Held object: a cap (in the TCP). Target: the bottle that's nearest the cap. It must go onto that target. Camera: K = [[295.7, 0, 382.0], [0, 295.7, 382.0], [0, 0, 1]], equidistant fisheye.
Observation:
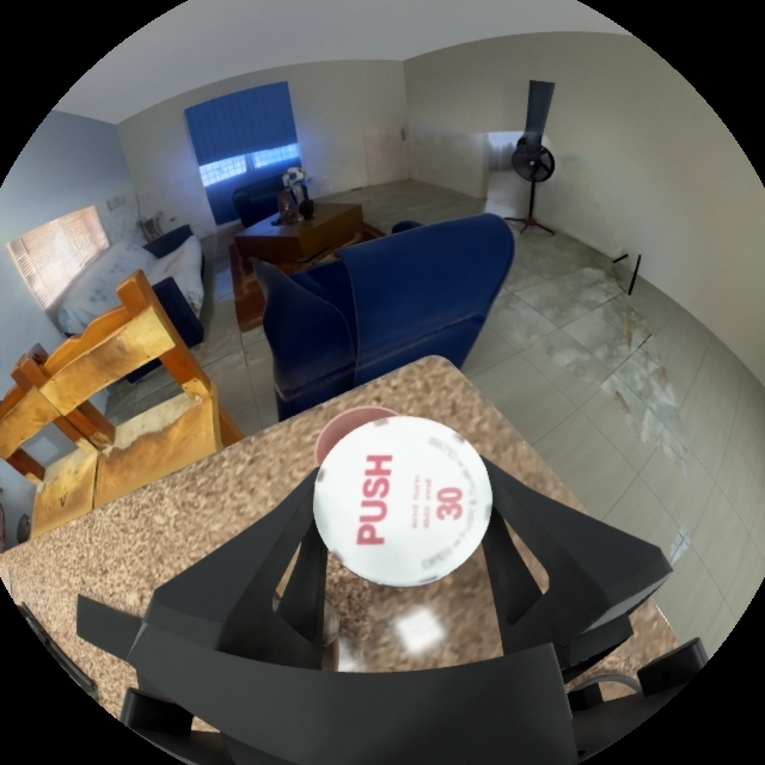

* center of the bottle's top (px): (365, 448)
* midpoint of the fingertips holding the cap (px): (399, 474)
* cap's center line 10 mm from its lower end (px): (402, 497)
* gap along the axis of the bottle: 19.1 mm
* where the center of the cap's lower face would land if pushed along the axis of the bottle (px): (403, 518)
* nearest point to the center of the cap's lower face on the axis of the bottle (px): (359, 426)
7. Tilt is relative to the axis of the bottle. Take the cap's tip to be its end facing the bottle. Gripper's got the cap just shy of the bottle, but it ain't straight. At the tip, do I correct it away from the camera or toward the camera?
Toward
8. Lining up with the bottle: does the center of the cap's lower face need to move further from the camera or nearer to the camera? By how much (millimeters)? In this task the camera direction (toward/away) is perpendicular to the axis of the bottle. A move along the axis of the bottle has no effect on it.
36.3 mm further
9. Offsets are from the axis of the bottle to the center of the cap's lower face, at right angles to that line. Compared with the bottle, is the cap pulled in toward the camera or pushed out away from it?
Pulled in
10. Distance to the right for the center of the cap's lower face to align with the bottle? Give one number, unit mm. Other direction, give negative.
-9.5
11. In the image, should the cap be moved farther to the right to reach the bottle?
No
